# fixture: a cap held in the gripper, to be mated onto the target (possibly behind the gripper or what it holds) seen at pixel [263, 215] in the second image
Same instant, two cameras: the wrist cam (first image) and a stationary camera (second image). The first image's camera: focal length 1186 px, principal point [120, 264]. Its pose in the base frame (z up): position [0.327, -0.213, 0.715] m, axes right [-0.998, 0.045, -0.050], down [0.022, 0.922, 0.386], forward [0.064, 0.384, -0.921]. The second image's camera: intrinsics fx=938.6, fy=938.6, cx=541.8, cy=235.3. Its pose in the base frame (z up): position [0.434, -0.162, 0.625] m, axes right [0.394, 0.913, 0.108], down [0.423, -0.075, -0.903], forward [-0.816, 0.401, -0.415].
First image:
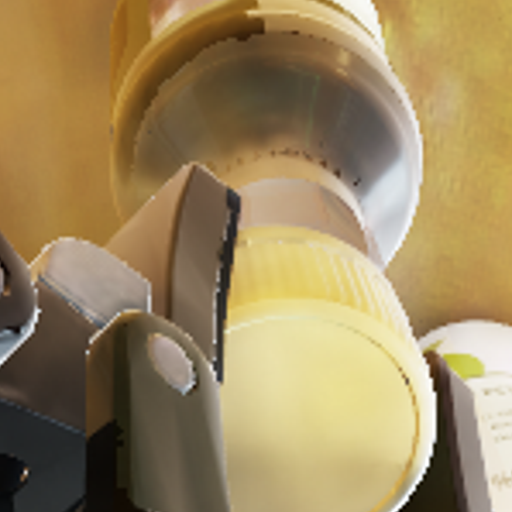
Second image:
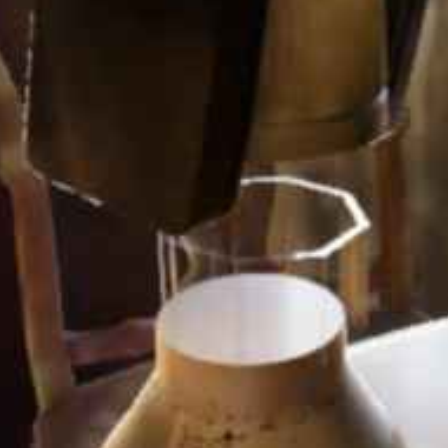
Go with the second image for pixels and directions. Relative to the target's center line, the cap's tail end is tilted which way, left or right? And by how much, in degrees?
Left, 1°
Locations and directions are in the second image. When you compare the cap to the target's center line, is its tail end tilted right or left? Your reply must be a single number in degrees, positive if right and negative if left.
-1
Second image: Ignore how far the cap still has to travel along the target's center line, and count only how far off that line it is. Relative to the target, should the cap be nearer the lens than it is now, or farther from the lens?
Farther
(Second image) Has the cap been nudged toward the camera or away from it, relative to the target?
Toward it
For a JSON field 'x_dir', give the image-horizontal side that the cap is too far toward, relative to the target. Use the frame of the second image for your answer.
left
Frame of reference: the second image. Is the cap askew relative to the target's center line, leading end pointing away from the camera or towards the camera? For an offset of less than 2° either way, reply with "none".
none
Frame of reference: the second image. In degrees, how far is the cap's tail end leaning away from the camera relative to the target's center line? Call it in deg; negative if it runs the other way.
1
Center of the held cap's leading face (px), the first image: [266, 353]
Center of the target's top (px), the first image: [288, 314]
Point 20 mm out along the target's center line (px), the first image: [301, 386]
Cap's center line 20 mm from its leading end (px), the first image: [282, 438]
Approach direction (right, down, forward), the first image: [0.05, -0.39, 0.92]
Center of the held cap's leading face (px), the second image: [249, 116]
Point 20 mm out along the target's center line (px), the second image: [261, 69]
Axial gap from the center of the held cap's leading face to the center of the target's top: 15.2 mm
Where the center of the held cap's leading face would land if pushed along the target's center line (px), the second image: [252, 228]
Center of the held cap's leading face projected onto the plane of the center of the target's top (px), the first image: [259, 301]
